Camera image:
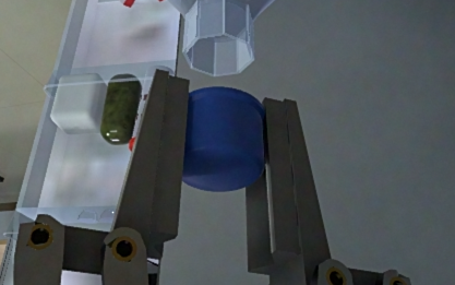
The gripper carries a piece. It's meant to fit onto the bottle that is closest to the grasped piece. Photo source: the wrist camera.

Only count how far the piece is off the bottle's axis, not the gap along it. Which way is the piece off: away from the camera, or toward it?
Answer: away

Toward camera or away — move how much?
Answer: 3.9 mm toward the camera.

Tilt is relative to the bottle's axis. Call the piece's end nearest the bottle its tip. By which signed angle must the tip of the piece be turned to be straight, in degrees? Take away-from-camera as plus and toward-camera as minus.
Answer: -7.6°

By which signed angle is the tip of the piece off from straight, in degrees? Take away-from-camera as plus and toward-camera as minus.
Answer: +7.6°

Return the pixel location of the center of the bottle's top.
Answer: (218, 56)

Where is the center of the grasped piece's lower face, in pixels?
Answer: (218, 117)

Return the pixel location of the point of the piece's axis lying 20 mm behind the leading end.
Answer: (217, 165)

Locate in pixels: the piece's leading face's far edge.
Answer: (218, 142)

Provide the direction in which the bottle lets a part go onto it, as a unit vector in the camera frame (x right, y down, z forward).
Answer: [0.04, -0.85, 0.52]

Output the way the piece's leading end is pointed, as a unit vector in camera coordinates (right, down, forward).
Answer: [0.04, -0.78, 0.63]

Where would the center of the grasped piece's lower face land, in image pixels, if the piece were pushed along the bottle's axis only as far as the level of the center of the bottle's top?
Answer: (219, 62)

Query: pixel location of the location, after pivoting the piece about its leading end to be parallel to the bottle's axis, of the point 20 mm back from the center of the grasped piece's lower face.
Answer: (217, 168)
